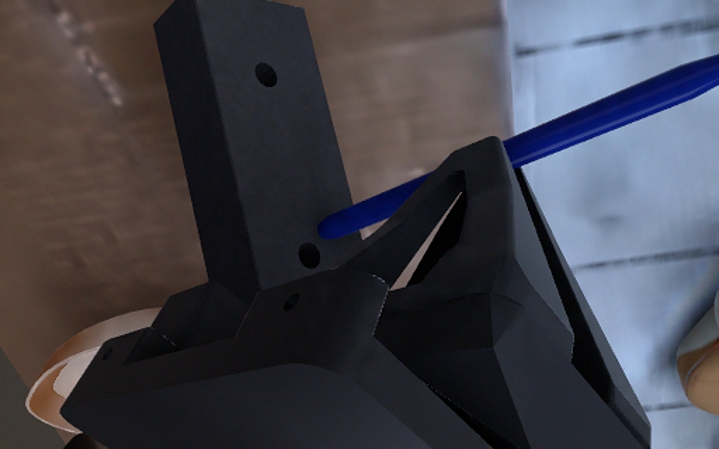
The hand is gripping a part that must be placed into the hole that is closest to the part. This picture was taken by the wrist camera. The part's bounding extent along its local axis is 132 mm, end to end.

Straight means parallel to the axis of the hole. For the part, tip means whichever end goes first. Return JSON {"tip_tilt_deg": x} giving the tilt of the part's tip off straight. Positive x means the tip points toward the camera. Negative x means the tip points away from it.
{"tip_tilt_deg": 7}
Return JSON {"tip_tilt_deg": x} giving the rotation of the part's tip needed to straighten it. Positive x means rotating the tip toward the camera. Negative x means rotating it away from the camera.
{"tip_tilt_deg": -7}
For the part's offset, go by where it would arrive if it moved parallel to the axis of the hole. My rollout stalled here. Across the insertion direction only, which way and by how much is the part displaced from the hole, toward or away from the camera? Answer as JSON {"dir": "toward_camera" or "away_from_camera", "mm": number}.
{"dir": "away_from_camera", "mm": 8.8}
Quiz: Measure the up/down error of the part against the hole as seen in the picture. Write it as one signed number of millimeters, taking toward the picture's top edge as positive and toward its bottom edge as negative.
+5.6 mm
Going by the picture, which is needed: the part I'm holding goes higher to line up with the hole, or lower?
lower
